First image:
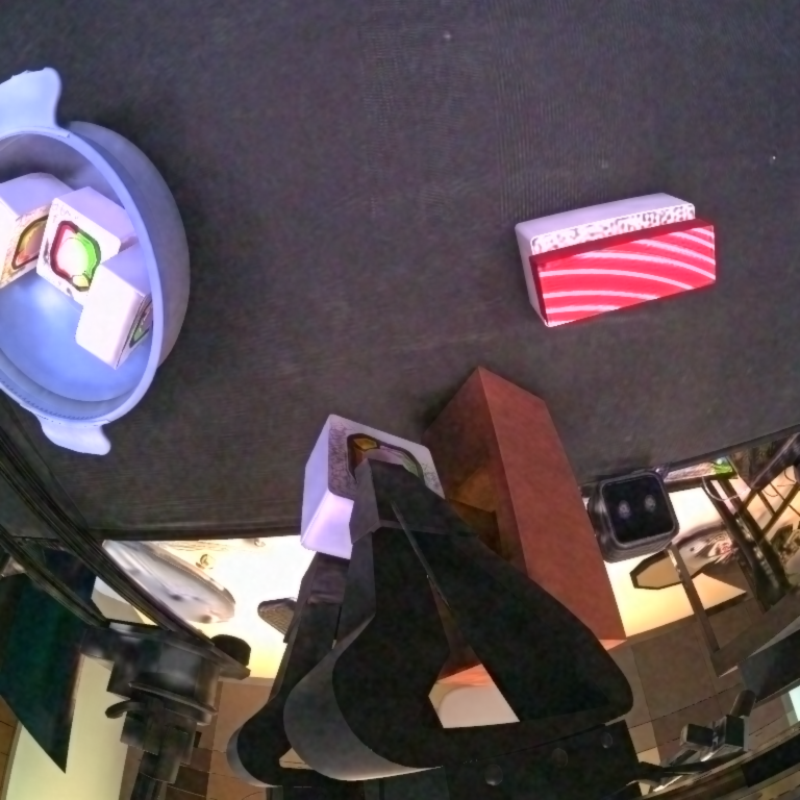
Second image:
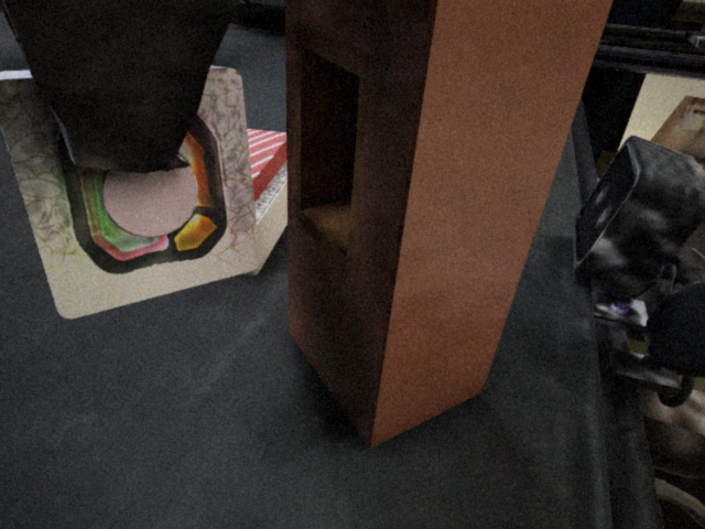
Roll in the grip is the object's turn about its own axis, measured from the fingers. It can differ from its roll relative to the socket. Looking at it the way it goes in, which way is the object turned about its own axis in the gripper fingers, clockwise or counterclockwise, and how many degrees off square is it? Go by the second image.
6° counterclockwise

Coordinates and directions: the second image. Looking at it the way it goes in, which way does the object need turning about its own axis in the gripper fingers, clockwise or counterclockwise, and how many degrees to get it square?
6° clockwise

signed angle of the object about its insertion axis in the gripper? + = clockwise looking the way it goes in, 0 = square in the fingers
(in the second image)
-6°

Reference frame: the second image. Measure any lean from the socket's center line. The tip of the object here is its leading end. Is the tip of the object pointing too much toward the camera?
No

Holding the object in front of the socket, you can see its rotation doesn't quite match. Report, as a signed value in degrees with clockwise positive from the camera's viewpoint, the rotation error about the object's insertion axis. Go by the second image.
-12 degrees

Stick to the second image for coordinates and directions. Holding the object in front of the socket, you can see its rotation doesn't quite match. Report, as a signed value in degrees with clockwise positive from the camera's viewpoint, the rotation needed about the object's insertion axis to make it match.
+12 degrees

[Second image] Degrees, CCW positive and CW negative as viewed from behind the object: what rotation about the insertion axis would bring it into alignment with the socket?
-12°

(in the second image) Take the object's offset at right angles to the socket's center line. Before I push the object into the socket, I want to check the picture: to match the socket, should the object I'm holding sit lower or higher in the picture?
lower

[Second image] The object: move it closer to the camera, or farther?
Closer
